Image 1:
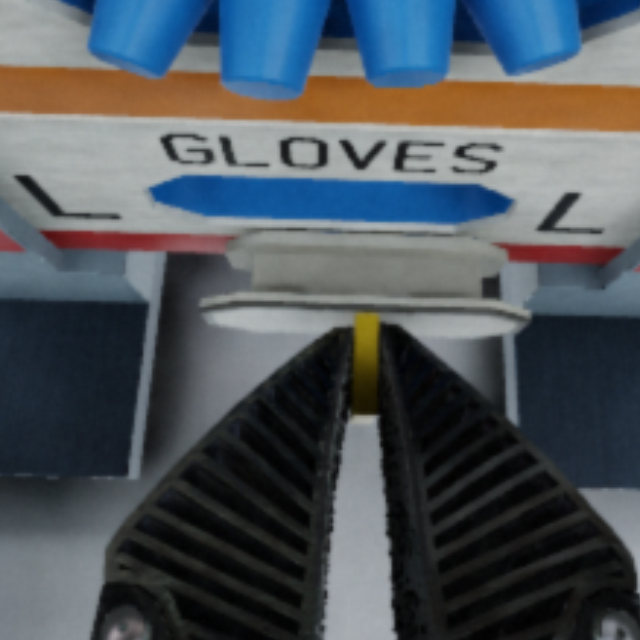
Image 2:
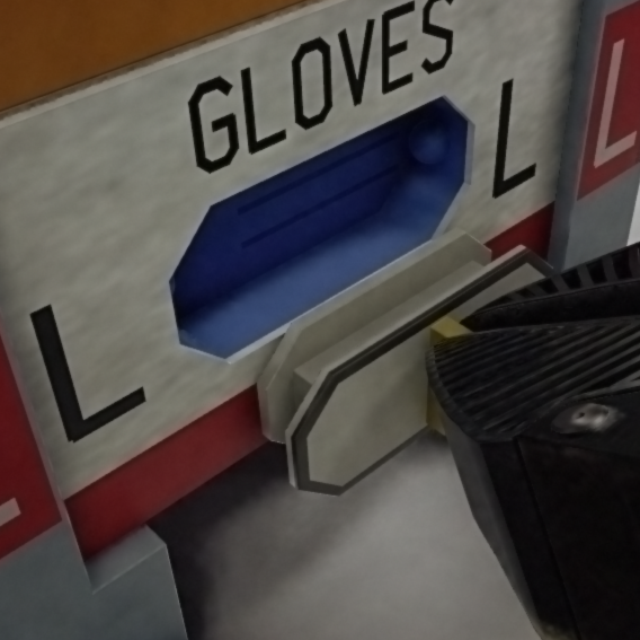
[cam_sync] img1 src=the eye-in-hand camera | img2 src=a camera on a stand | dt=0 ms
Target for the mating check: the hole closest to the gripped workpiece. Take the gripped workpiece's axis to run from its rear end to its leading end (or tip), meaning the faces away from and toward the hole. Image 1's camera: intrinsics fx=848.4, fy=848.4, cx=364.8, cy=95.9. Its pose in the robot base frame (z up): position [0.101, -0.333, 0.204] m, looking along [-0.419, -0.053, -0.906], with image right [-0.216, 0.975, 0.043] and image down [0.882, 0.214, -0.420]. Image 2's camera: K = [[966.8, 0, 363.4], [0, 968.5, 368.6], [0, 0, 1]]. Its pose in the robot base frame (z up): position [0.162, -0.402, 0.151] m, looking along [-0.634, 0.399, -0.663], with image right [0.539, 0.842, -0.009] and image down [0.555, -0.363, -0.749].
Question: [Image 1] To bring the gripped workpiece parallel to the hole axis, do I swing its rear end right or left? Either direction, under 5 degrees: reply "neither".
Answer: neither
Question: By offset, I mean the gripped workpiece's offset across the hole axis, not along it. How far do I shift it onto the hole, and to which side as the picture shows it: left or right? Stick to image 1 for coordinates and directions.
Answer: 6 mm to the left
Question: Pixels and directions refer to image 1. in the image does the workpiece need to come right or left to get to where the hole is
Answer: left
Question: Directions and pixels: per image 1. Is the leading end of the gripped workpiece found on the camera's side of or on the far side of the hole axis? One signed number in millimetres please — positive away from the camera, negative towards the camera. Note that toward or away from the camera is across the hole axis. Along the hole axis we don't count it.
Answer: 23
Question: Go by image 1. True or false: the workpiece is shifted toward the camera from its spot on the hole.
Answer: False
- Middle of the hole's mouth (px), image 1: x=330, y=205
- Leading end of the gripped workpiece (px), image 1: x=366, y=251
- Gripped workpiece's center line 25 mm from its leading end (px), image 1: x=363, y=395
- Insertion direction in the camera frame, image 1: [0.02, -0.91, 0.42]
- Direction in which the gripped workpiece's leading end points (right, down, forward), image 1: [0.02, -0.91, 0.42]
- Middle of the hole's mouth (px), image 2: x=338, y=227
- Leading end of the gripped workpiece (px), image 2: x=378, y=333
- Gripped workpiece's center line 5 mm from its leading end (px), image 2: x=400, y=347
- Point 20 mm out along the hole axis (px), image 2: x=441, y=286
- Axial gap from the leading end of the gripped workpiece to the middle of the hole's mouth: 1 mm
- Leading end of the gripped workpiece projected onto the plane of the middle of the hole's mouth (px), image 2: x=372, y=330
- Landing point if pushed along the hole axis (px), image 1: x=366, y=244
